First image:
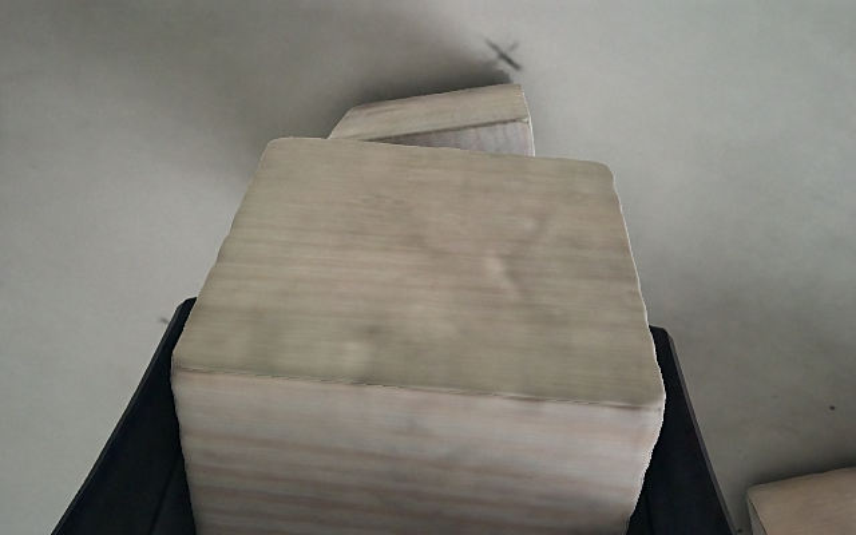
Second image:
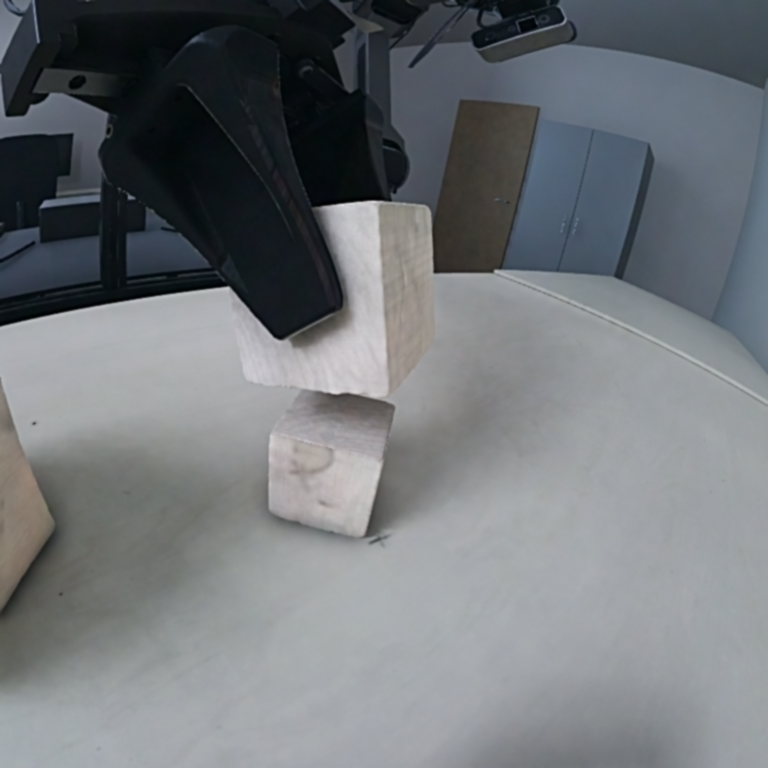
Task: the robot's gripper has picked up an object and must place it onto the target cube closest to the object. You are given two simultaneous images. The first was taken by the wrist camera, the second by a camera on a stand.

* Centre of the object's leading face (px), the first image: (431, 279)
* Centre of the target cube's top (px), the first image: (438, 233)
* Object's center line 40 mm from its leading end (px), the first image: (411, 475)
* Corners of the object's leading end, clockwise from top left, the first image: (270, 131), (613, 159), (562, 399), (285, 375)
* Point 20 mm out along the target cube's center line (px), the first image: (433, 273)
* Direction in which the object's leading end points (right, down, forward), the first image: [0.06, -0.59, 0.80]
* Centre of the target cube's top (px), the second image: (339, 415)
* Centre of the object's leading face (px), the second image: (346, 361)
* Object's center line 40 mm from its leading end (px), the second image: (335, 239)
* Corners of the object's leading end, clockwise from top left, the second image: (244, 383), (320, 337), (436, 342), (389, 400)
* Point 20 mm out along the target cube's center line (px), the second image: (346, 366)
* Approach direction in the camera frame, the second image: [-0.19, 0.87, 0.46]
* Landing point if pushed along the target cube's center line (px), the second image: (338, 415)
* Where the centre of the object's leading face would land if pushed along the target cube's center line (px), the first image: (437, 235)
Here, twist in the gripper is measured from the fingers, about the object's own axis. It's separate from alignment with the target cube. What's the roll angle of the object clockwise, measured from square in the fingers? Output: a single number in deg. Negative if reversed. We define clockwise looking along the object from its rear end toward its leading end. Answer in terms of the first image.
1
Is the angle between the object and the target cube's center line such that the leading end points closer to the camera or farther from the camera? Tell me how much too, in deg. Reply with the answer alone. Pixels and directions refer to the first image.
Closer, 15°
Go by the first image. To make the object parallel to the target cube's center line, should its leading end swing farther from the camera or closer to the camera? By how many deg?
Farther, 15°
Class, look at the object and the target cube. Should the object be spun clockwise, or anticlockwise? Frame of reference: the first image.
anticlockwise
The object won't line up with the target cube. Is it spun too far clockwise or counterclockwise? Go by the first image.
It's spun 13° too far clockwise.
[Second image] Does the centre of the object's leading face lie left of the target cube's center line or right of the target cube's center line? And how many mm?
Left, 0.2 mm
